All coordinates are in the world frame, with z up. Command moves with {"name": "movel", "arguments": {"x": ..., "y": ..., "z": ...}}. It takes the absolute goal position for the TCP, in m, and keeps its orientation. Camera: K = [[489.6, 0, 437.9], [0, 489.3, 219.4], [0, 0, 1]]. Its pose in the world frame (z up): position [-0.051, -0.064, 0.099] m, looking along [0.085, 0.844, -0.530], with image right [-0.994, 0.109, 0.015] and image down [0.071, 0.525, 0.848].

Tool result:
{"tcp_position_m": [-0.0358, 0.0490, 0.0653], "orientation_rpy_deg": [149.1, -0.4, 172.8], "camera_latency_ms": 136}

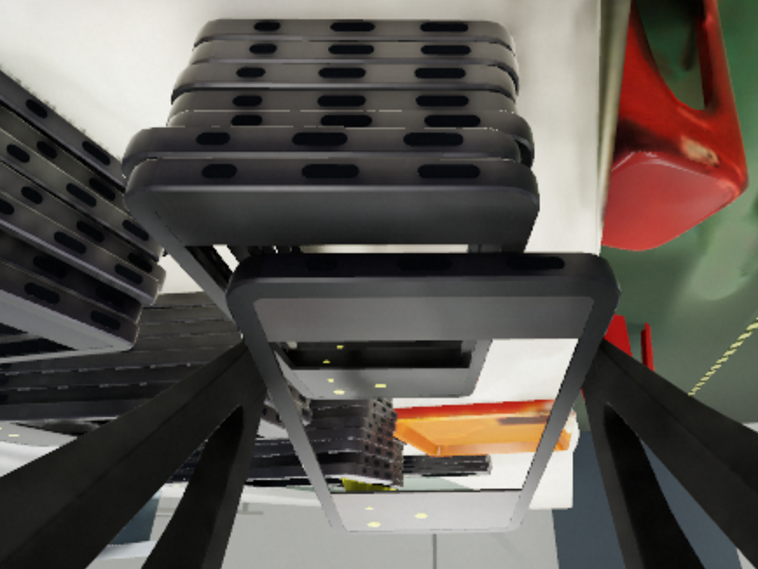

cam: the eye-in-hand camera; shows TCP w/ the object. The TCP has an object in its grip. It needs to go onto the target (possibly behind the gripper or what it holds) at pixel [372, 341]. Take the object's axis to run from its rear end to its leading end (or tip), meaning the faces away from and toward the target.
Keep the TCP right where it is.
{"name": "movel", "arguments": {"x": -0.0358, "y": 0.0490, "z": 0.0653}}
